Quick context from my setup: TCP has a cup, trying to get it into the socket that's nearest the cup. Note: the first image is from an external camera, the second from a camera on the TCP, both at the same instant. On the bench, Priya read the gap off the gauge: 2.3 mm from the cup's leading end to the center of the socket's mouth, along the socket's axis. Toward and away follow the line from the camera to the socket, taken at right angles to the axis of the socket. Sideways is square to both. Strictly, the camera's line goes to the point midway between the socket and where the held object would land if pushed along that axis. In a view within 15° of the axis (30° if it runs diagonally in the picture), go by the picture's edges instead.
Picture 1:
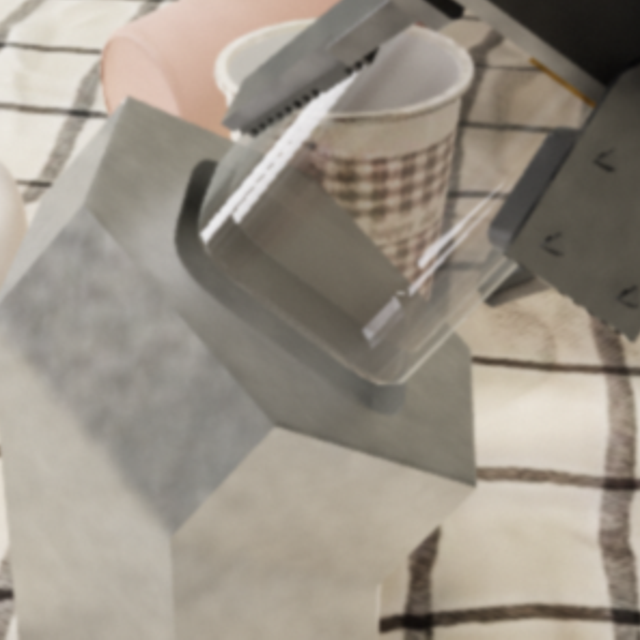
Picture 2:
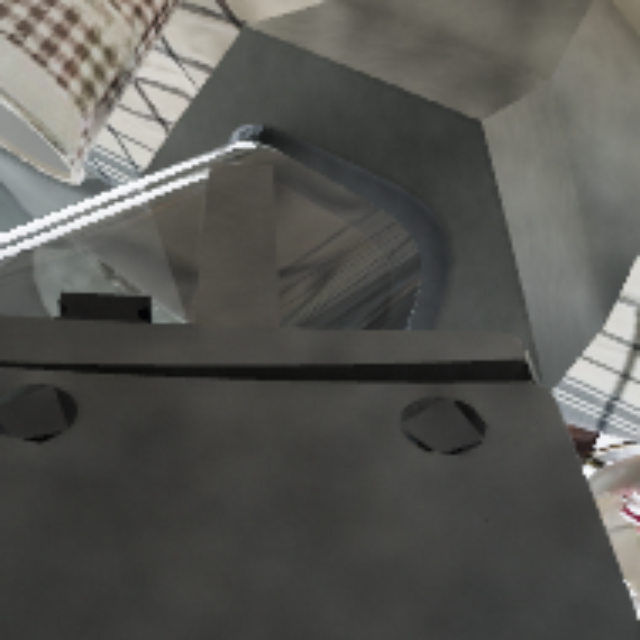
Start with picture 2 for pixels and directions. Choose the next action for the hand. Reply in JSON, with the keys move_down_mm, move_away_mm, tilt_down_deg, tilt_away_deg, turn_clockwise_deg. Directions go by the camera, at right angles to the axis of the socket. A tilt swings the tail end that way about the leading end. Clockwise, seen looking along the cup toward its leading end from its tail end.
{"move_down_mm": 0.7, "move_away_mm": -0.3, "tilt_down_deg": 0, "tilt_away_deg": -1, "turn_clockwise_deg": -3}
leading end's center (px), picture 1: (304,274)
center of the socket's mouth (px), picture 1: (297,282)
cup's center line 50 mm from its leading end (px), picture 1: (446,113)
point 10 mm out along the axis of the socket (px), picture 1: (324,251)
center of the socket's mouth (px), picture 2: (317,276)
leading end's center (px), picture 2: (309,278)
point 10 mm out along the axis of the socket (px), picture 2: (291,293)
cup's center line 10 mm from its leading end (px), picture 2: (281,295)
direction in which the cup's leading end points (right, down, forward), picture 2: [0.62, -0.31, 0.72]
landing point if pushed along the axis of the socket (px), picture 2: (315,274)
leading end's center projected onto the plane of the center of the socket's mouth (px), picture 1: (298,281)
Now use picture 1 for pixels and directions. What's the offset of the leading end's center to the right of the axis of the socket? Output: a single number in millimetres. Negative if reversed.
0.0
